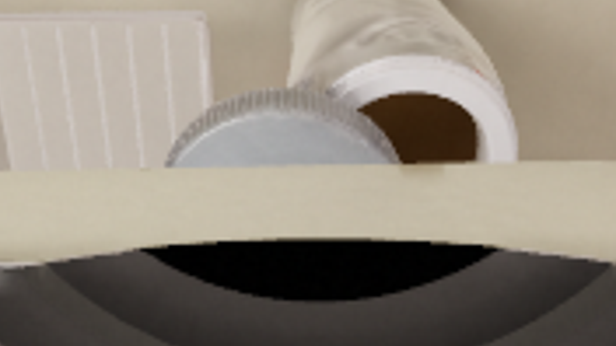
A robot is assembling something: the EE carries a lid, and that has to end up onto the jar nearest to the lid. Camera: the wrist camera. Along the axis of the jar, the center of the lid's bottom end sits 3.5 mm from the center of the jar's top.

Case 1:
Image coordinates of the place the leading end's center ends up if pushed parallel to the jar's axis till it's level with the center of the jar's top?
[282, 188]

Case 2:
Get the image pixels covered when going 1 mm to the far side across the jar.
4.3

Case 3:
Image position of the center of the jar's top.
[406, 167]

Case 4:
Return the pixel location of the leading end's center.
[282, 196]

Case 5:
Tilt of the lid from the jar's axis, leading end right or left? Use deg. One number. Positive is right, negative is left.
0

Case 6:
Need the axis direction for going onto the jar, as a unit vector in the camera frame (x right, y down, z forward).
[0.10, -0.38, 0.92]

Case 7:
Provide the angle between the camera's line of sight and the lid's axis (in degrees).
33 deg

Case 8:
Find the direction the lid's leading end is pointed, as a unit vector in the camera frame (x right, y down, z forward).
[0.09, -0.43, 0.90]

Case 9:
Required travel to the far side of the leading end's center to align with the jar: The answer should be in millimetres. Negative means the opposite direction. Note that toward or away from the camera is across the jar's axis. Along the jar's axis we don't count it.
-2.5

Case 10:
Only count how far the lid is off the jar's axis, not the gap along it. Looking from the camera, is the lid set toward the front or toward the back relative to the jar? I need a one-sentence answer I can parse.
It is set toward the back.

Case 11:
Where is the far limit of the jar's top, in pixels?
[412, 255]

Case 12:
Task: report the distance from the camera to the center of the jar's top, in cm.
14.3 cm
